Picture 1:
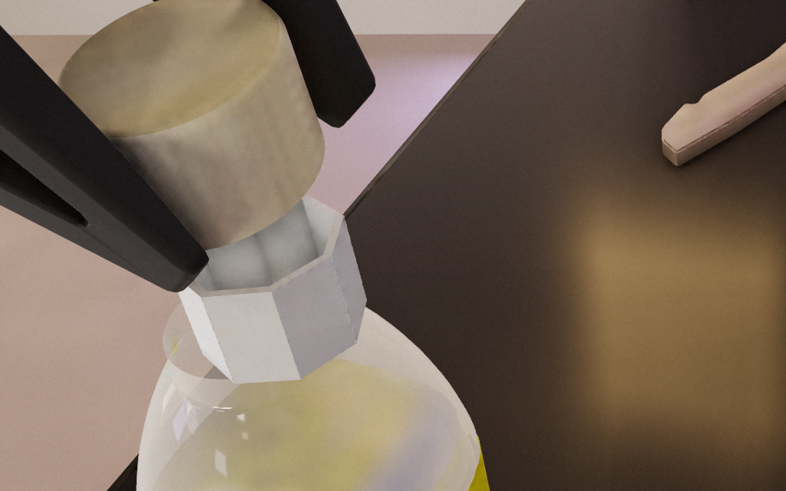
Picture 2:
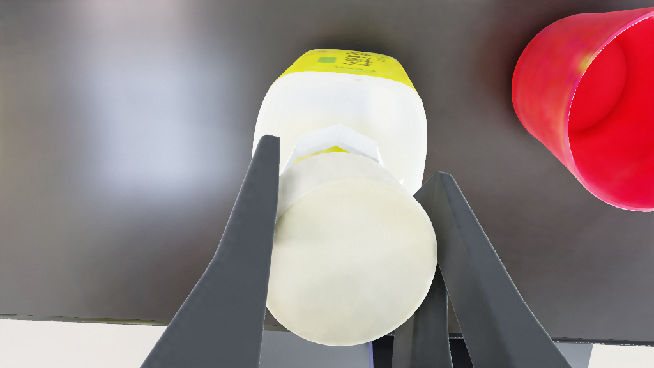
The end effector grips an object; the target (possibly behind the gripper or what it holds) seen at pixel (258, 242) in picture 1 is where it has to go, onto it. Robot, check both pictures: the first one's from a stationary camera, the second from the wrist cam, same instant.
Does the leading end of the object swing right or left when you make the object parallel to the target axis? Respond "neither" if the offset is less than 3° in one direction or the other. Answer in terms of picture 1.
Left
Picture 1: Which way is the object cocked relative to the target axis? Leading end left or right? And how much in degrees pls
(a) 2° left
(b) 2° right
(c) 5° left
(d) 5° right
d
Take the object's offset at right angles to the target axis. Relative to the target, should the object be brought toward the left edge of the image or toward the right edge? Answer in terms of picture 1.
It should be brought toward the right edge.
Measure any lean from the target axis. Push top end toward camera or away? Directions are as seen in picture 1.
away
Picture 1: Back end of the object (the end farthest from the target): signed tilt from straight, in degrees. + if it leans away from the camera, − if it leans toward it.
-10°
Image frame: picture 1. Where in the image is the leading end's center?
(217, 169)
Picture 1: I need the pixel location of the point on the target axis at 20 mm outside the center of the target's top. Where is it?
(220, 131)
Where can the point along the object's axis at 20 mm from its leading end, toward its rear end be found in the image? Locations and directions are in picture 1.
(166, 61)
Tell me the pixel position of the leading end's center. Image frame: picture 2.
(334, 227)
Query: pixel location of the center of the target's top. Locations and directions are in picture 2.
(331, 196)
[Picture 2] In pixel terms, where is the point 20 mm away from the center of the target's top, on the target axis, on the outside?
(327, 230)
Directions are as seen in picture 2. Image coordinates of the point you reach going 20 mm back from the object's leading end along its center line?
(350, 266)
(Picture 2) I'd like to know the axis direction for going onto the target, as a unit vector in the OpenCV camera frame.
[0.05, -0.33, 0.94]
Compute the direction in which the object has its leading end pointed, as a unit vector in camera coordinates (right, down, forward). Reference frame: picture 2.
[-0.13, -0.27, 0.95]
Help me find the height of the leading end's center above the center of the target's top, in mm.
14 mm
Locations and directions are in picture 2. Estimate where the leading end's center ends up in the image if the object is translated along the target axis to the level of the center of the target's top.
(336, 204)
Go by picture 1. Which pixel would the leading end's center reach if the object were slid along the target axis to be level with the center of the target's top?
(243, 245)
